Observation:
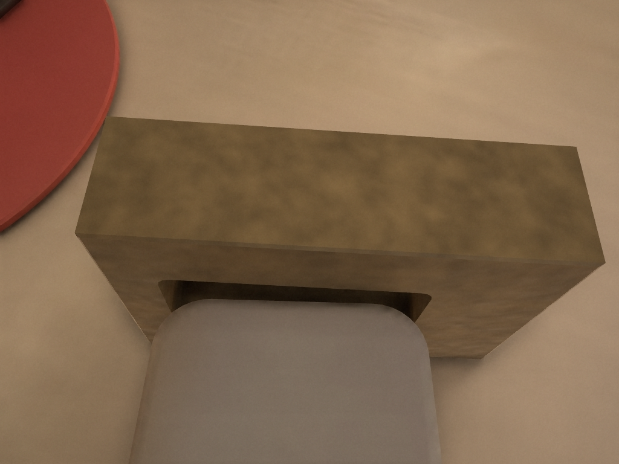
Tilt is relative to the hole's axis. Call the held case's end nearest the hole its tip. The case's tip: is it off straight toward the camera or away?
Away, by 7°.
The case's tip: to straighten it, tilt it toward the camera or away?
Toward, by 7°.
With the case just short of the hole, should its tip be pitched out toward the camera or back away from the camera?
Out toward the camera
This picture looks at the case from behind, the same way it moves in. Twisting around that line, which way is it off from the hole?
Counterclockwise.
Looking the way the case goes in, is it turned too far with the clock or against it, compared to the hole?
Against it
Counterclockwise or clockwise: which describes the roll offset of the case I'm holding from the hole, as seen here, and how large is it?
Counterclockwise, 2°.
